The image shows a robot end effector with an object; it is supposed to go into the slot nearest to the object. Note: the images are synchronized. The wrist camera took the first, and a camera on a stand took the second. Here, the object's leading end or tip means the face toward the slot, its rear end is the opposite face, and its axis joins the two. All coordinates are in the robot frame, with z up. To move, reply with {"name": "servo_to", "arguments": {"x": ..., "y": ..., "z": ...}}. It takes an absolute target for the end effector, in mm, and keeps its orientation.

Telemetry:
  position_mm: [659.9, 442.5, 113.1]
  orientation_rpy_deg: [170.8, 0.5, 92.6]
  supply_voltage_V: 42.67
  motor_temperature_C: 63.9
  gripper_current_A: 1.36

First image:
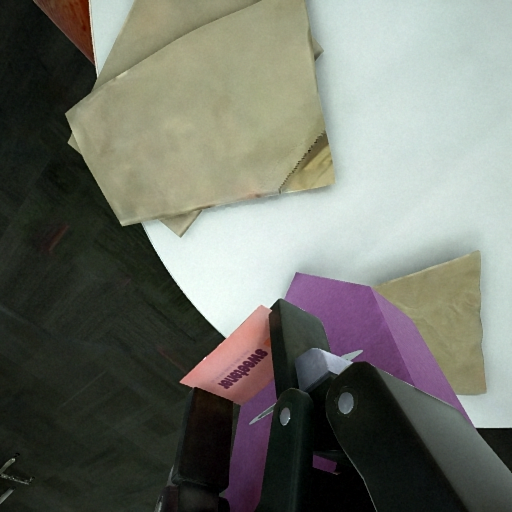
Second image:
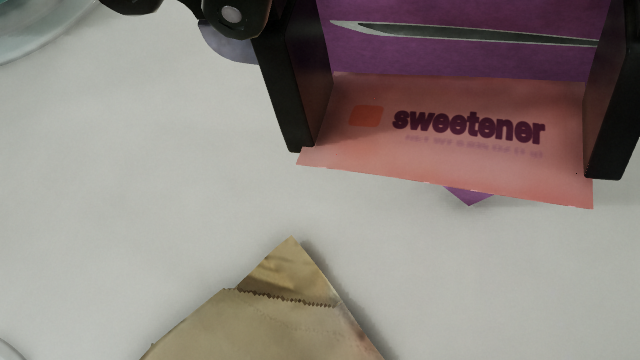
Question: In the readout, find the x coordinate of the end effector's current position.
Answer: 659.9

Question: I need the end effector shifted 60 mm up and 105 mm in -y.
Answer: {"name": "servo_to", "arguments": {"x": 659.9, "y": 337.5, "z": 173.1}}
